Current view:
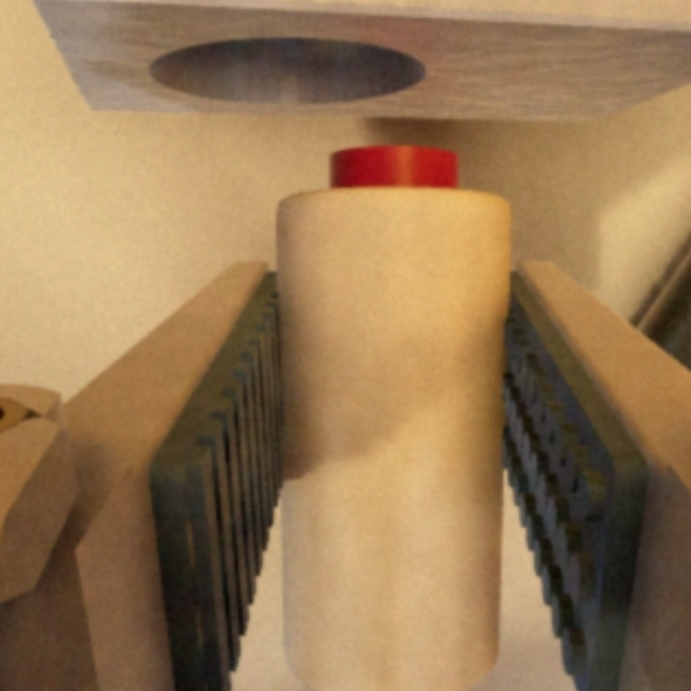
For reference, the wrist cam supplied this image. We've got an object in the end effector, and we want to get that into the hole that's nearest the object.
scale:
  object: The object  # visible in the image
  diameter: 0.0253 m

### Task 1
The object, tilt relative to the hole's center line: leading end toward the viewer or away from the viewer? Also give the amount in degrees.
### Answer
1° away
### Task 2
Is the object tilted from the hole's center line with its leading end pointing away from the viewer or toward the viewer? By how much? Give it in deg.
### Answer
1° away
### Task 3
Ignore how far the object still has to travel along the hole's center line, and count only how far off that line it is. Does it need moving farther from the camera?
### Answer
No.
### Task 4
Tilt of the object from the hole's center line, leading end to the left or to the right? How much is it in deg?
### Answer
1° right
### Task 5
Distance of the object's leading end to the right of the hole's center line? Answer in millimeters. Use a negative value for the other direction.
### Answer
10
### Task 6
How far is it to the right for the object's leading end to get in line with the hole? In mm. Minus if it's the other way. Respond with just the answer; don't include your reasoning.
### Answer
-10
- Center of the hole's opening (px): (289, 76)
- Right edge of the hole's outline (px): (426, 74)
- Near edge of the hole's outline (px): (278, 37)
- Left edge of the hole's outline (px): (151, 78)
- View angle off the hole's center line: 77°
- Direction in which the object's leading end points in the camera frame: [0.00, -0.99, -0.17]
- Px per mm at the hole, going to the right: 10.3
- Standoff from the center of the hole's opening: 7 mm
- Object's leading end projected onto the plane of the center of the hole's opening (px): (392, 89)
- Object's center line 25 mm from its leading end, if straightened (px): (397, 388)
